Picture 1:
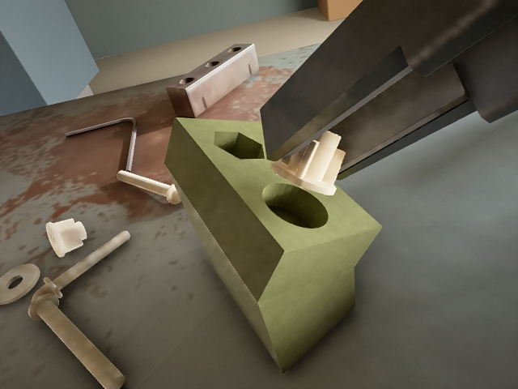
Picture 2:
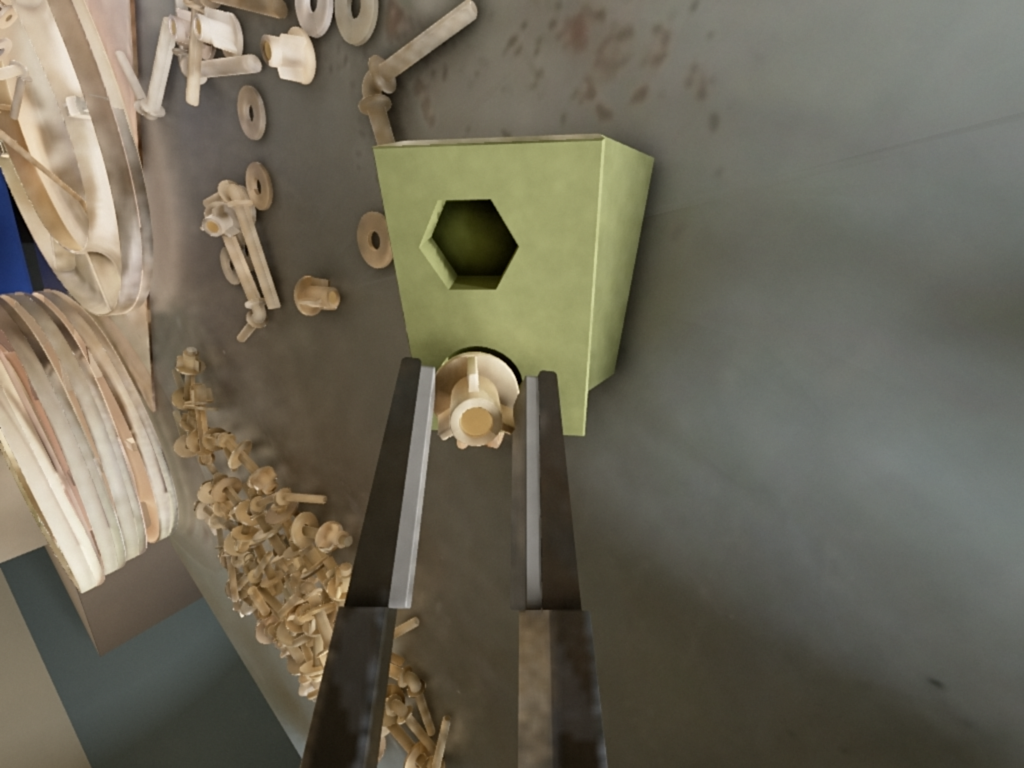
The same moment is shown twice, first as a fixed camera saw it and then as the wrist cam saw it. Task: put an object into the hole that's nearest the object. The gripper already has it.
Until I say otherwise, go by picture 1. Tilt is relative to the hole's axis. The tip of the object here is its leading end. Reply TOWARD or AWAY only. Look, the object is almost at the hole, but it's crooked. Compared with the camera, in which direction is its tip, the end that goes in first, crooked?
TOWARD
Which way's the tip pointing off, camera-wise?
Toward the camera.
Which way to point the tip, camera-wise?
Away from the camera.
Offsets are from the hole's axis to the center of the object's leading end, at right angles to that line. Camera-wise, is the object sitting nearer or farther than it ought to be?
farther
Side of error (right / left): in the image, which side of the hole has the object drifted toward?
Left
